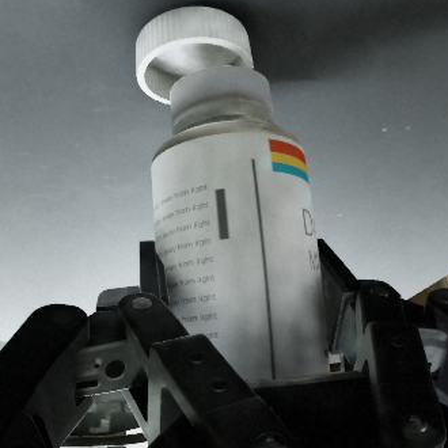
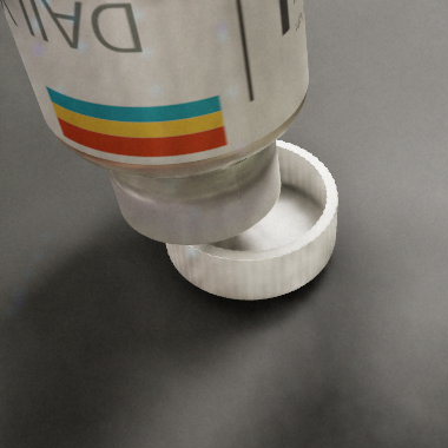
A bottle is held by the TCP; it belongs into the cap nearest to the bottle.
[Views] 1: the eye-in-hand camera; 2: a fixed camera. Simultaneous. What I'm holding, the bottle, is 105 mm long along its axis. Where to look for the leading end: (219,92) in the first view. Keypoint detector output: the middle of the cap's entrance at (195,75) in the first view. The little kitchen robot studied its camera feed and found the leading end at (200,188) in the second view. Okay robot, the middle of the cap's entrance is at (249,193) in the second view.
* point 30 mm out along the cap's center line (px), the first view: (202,153)
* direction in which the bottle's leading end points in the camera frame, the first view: [-0.04, -0.94, 0.33]
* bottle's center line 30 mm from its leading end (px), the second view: (174,67)
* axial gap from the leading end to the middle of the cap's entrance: 3.2 mm
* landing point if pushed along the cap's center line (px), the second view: (202,199)
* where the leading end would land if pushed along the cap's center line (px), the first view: (218,85)
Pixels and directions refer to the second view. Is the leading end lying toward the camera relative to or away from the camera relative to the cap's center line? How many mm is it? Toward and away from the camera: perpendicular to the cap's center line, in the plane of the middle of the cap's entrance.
toward, 0.7 mm
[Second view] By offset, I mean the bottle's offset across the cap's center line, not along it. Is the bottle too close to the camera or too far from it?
Too close
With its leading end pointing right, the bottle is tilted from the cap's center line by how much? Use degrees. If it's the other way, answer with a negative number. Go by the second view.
4
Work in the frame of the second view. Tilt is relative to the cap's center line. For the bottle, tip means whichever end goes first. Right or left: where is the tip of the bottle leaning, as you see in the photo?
right
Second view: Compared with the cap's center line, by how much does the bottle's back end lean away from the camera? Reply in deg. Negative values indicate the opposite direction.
3
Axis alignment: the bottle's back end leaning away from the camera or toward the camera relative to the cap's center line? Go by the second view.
away
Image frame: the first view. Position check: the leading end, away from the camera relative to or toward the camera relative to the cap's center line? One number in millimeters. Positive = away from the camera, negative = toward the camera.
7.1
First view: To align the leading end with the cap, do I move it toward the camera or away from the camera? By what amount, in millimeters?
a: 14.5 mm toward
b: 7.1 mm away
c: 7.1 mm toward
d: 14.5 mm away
c
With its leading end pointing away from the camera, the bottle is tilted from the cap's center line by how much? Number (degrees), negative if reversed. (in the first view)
-5
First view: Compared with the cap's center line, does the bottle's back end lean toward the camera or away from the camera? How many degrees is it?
away, 5°
